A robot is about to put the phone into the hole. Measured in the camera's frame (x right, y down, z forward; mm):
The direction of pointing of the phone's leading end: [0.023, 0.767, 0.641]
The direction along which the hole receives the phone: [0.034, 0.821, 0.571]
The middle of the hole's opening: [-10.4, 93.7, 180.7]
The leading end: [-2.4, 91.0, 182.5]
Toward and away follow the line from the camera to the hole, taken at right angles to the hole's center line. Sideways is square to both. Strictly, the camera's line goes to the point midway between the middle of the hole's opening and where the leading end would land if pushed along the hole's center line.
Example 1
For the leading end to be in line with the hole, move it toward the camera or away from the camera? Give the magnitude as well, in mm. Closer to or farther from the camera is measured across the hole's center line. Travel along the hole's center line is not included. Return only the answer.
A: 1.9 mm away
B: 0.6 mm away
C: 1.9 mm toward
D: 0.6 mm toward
C
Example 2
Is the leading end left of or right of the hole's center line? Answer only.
Right
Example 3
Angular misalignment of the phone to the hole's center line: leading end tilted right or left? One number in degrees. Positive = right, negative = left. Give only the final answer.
0.0
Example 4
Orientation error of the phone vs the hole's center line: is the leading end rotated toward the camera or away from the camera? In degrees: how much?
5.1° away
